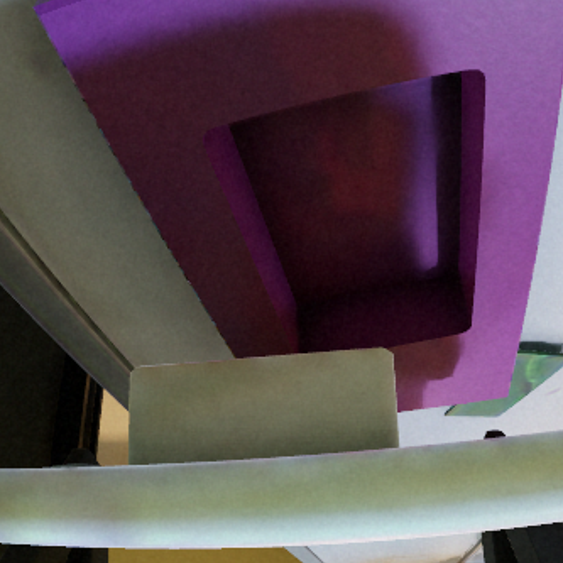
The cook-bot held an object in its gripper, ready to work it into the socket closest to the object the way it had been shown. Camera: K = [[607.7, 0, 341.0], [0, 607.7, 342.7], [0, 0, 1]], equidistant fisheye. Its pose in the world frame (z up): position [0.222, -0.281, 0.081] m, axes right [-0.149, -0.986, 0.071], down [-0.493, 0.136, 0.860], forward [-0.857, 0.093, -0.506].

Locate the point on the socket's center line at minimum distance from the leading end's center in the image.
(378, 338)

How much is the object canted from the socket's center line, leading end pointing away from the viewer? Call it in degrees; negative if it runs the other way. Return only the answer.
-12

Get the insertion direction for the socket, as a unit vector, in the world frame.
[0.00, 0.00, -1.00]

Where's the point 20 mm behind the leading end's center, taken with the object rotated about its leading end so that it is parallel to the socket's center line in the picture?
(283, 514)

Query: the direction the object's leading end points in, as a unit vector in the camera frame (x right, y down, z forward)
[-0.06, -0.95, 0.31]

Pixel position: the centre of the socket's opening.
(368, 253)

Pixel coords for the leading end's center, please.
(279, 400)

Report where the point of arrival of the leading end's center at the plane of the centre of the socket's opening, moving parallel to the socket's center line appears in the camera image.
(278, 322)

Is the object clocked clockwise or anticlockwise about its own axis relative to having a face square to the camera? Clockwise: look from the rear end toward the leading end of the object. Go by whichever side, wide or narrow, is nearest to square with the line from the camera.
Anticlockwise

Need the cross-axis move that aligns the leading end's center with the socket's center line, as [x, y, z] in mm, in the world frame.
[15.9, -18.4, 0.0]

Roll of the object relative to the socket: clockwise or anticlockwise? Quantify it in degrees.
Clockwise, 7°

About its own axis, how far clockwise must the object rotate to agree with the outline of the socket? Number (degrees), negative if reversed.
-7

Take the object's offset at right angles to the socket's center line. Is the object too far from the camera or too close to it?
Too far from the camera, by 18.3 mm.

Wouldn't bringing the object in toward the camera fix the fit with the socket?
Yes

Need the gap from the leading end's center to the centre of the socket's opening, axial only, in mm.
15.6 mm

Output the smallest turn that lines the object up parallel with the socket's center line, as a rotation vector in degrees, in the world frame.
[2, 12, 0]

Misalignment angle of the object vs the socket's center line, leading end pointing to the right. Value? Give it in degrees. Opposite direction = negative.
0

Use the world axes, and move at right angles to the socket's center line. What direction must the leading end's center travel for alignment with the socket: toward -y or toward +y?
-y
